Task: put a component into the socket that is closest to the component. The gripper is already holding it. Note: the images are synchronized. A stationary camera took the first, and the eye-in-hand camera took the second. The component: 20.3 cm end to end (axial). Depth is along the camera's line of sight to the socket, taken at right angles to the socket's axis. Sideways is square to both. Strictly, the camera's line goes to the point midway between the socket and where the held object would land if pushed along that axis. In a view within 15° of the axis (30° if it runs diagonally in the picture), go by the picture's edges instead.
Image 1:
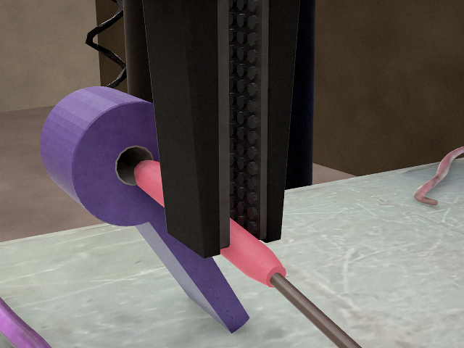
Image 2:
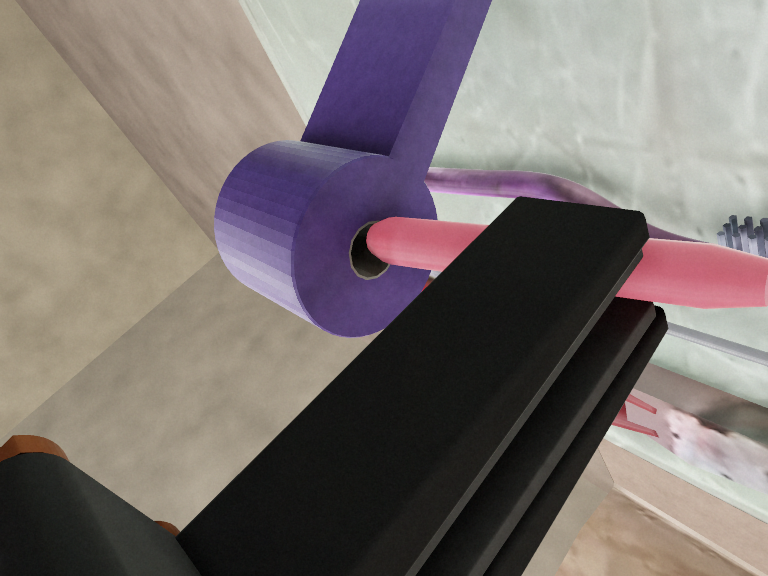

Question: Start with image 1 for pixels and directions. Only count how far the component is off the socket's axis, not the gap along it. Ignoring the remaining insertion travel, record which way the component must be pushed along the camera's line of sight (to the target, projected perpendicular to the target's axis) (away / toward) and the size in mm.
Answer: Toward, 2.9 mm

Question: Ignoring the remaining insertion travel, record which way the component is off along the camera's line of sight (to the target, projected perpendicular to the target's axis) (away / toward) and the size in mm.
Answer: Away, 2.9 mm

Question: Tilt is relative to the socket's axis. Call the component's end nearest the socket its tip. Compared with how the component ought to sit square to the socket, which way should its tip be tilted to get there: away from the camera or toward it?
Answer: Away from the camera

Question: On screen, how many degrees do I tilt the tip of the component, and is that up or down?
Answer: 6°, down

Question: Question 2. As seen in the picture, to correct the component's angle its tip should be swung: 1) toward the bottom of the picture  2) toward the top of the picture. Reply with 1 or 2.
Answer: 1
